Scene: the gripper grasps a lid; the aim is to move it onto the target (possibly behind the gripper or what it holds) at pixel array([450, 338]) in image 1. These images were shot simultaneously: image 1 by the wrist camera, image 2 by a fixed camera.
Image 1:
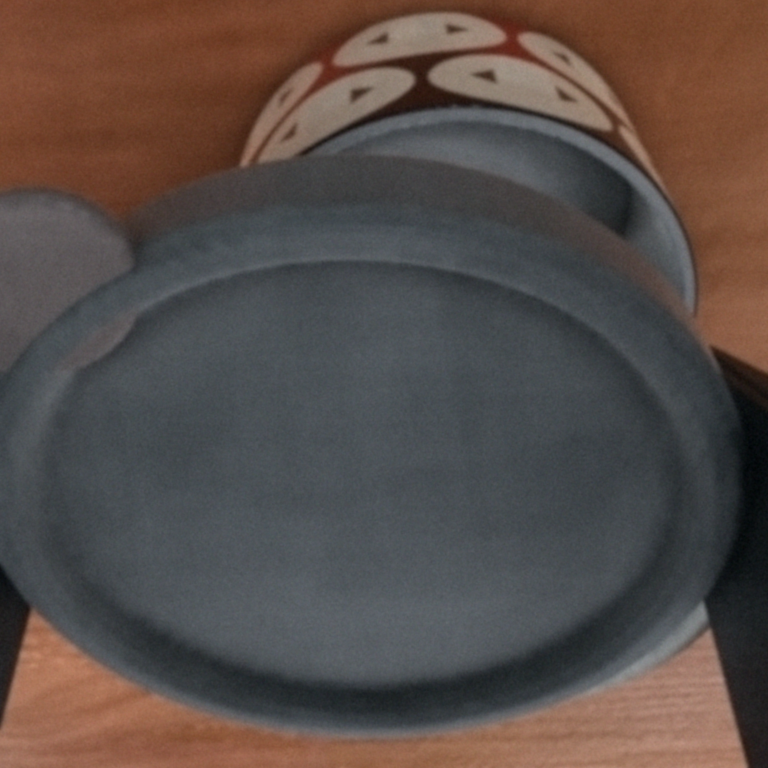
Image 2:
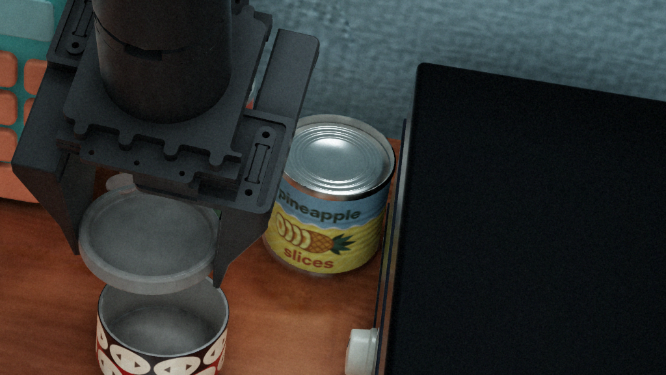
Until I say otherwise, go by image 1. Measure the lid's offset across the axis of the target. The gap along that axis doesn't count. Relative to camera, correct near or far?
Far
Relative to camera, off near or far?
Near
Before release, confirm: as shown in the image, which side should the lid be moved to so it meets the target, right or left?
Right
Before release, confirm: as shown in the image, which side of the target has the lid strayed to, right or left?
Left
